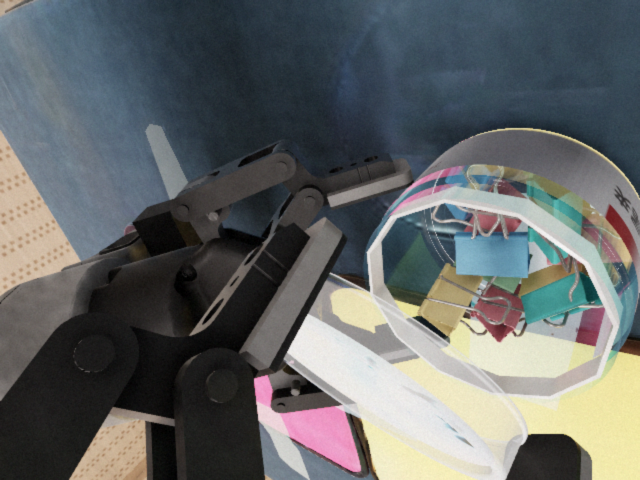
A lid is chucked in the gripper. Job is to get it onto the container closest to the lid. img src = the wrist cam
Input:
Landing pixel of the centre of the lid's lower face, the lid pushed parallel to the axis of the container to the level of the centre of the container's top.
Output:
(424, 275)
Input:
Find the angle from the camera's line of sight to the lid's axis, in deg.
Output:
76.7
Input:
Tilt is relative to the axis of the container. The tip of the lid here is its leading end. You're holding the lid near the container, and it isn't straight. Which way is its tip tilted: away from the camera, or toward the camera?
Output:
toward
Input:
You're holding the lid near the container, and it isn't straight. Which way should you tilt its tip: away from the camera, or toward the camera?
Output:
away
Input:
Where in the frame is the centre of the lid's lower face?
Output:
(368, 351)
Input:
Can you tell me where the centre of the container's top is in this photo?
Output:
(472, 308)
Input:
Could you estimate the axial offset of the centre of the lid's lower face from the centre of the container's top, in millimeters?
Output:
44.6
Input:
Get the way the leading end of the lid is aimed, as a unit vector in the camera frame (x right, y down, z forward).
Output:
[0.55, -0.75, 0.37]
